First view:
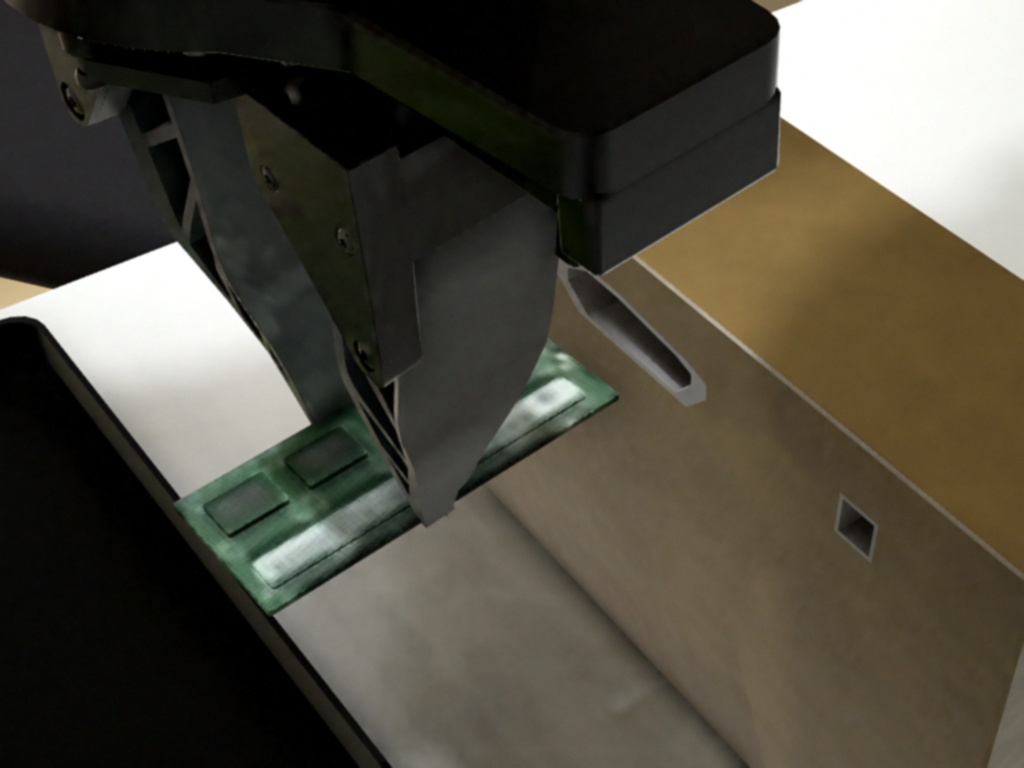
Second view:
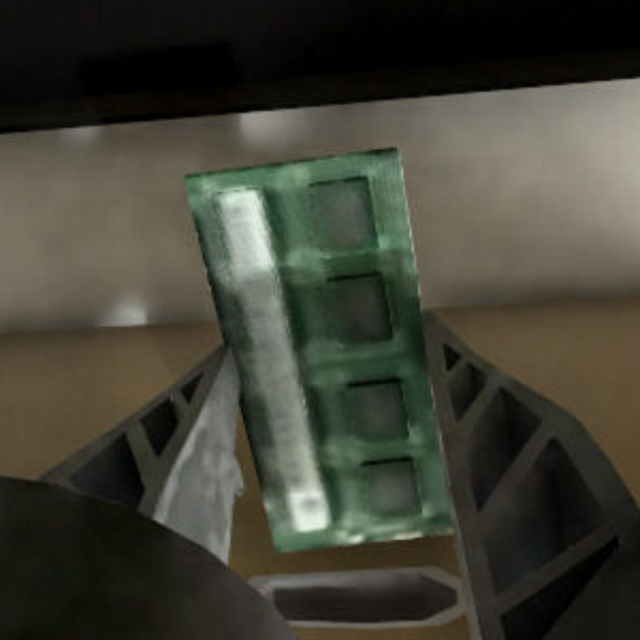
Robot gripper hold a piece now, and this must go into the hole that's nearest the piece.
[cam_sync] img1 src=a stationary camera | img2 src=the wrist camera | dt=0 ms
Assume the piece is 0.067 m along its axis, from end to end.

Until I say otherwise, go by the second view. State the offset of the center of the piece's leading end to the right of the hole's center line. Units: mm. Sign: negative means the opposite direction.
3.1

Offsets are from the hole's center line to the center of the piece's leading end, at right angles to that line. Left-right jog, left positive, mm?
3.1 mm
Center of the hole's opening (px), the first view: x=626, y=328

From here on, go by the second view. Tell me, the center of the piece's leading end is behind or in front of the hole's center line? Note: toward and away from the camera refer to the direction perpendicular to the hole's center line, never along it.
Behind

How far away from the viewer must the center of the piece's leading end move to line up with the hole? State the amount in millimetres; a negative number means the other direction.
-1.9
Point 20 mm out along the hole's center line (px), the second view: x=341, y=511
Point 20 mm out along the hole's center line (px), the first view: x=527, y=373
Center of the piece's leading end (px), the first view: x=564, y=352
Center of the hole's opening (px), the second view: x=351, y=599

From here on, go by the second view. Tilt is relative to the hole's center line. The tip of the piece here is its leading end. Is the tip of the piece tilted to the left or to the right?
The tip is tilted to the right.

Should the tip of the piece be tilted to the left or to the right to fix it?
The tip should be tilted to the left.
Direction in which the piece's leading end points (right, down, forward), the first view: [0.78, -0.47, 0.41]
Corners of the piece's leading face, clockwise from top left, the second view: x=276, y=548, x=453, y=529, x=454, y=534, x=275, y=553
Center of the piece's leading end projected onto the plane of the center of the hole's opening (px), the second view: x=369, y=587

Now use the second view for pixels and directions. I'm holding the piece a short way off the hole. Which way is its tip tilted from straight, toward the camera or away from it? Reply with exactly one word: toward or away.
toward
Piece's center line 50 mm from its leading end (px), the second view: x=312, y=272
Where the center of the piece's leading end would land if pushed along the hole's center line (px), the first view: x=616, y=328
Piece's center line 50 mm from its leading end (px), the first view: x=312, y=502
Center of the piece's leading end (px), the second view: x=364, y=541
